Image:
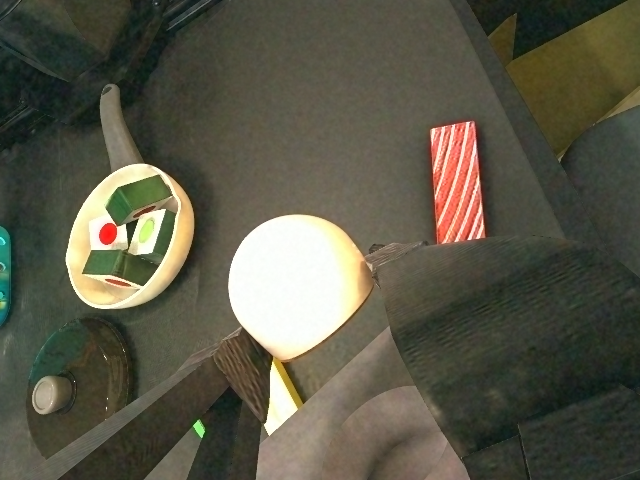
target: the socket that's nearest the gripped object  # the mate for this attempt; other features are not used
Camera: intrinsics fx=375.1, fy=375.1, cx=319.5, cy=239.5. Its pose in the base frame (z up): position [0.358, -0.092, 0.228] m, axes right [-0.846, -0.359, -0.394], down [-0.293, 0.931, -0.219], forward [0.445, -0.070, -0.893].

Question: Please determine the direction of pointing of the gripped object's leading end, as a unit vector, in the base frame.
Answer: [-0.71, 0.48, -0.51]
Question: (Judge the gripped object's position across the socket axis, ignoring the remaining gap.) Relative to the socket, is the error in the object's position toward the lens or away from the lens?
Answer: Away from the lens
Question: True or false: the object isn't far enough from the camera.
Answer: False
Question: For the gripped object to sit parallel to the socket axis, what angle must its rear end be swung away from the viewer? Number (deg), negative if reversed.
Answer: -2
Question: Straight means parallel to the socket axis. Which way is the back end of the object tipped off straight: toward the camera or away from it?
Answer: The back end is tipped away from the camera.
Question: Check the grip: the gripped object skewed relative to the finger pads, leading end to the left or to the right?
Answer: Right
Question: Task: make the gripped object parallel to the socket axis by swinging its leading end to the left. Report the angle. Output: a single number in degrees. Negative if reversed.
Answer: 5
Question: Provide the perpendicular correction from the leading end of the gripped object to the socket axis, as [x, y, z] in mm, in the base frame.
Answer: [-0.7, 5.7, 7.3]
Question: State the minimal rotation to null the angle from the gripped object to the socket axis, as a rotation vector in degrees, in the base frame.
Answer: [3, -1, -5]
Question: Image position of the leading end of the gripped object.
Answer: (326, 315)
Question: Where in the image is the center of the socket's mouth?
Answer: (382, 439)
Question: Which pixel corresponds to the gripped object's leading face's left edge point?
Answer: (276, 359)
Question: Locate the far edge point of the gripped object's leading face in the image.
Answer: (316, 304)
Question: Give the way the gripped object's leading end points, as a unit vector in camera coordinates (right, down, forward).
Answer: [0.63, 0.77, 0.11]
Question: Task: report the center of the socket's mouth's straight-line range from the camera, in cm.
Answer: 12.0 cm
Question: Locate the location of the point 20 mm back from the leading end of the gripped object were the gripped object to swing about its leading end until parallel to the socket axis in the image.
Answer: (287, 258)
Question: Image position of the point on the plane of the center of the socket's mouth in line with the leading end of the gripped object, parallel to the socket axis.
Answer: (393, 413)
